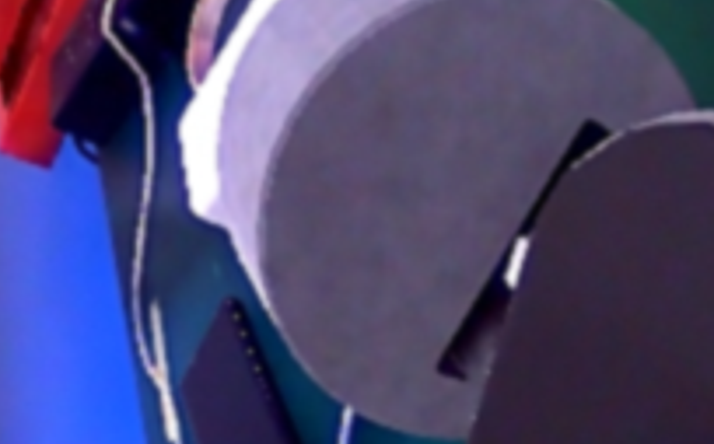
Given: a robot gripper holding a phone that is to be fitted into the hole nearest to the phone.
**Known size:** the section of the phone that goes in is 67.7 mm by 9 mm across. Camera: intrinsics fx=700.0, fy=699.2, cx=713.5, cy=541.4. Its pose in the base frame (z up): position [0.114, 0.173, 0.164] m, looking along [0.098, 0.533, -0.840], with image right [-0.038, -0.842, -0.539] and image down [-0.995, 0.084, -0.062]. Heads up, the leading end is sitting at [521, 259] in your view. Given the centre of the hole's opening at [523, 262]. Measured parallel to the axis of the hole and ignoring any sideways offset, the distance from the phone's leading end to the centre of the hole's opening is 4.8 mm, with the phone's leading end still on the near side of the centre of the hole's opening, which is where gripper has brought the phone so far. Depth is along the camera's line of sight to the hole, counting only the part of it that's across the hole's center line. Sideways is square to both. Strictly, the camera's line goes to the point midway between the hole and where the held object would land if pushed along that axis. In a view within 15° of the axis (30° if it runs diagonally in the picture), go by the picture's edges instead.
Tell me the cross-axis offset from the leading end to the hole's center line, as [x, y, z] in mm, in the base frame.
[-1.1, 1.3, -4.6]
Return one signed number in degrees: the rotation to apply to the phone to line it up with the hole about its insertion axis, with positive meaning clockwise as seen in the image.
15
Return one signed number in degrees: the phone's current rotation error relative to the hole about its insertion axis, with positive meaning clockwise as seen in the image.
-15
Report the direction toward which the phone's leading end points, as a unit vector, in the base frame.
[0.76, 0.65, -0.01]
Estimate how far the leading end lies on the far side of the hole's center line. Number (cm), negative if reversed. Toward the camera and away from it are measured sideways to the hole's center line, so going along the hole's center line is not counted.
-0.49
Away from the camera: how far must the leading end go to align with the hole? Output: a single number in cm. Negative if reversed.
0.49
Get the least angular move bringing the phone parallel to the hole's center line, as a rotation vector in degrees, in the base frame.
[0, 0, -1]
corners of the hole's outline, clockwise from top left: [588, 113], [622, 142], [469, 383], [431, 371]
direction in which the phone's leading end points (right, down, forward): [-0.57, -0.70, 0.43]
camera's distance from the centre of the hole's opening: 18.6 cm
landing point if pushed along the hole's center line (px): [512, 248]
